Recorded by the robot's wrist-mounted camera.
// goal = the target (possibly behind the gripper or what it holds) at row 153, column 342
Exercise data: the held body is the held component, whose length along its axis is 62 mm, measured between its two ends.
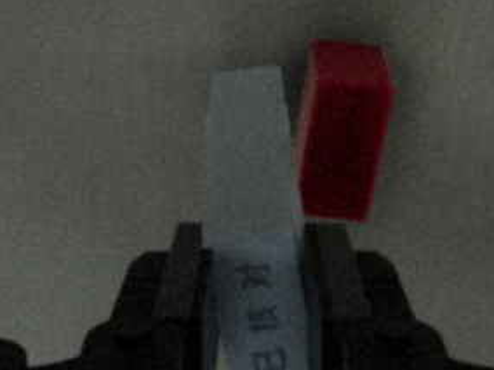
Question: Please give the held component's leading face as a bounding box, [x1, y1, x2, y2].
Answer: [211, 64, 300, 207]
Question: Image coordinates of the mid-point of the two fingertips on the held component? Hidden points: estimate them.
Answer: (261, 294)
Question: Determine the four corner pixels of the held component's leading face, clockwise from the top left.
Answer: (211, 74), (279, 64), (300, 198), (236, 207)
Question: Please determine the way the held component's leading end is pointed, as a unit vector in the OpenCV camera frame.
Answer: [0.01, -0.37, 0.93]
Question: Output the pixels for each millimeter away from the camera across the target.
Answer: 3.7
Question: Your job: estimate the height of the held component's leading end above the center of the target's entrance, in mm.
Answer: 3.0 mm
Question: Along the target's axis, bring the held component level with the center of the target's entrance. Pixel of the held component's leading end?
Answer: (257, 131)
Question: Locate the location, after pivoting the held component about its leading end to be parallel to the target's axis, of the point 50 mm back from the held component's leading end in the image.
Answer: (257, 287)
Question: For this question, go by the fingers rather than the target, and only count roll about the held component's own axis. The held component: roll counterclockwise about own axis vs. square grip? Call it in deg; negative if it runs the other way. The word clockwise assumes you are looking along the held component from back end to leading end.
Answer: 8
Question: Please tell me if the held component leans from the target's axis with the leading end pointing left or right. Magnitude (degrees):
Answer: left, 1°
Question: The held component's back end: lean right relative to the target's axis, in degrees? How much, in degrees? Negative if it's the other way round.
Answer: 1
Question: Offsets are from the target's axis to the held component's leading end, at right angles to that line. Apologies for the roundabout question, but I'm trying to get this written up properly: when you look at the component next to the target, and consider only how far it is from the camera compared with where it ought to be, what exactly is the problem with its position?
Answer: It's too close to the camera
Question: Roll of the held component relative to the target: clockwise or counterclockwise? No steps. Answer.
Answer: counterclockwise
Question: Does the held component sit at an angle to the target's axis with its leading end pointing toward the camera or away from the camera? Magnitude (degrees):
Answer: away, 2°
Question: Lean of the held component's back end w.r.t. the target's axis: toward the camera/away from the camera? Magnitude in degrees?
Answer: toward, 2°
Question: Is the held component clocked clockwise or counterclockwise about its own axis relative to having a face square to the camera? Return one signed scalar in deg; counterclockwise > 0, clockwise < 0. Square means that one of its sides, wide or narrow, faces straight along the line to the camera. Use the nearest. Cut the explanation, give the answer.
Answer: 7
